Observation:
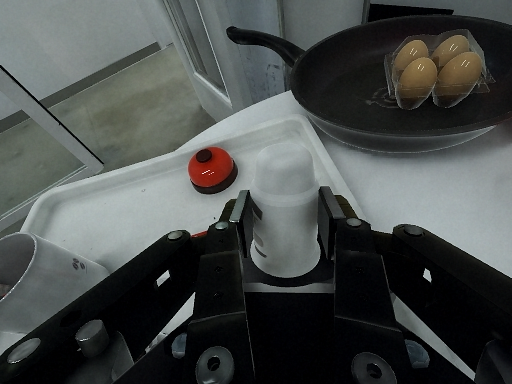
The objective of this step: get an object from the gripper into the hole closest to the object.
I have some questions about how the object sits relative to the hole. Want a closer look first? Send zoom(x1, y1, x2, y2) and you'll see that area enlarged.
zoom(180, 60, 450, 330)
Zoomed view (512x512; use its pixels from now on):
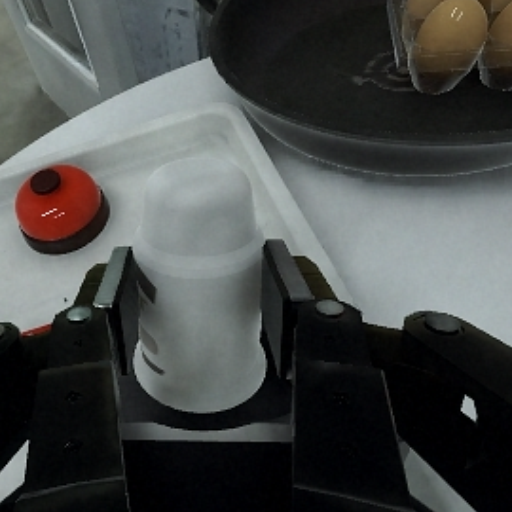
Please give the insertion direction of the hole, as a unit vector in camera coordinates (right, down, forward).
[0.05, 0.85, 0.53]
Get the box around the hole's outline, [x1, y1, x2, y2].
[183, 327, 309, 420]
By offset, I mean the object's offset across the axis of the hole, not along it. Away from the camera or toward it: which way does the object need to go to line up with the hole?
away
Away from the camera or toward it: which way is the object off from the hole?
toward
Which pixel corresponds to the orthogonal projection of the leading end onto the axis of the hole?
(247, 344)
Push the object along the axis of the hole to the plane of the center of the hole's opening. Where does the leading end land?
(198, 383)
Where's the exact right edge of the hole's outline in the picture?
(309, 375)
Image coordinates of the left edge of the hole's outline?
(183, 362)
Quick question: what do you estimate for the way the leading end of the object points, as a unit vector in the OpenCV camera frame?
[0.07, 0.86, 0.51]
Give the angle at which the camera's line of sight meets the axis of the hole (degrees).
44°
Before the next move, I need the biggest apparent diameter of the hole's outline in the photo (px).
128 px
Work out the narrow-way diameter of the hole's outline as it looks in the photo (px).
92 px
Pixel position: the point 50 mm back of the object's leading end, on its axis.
(197, 235)
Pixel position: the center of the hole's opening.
(245, 368)
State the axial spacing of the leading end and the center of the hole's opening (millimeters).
12.4 mm
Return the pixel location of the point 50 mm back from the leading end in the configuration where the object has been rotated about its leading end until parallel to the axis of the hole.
(200, 236)
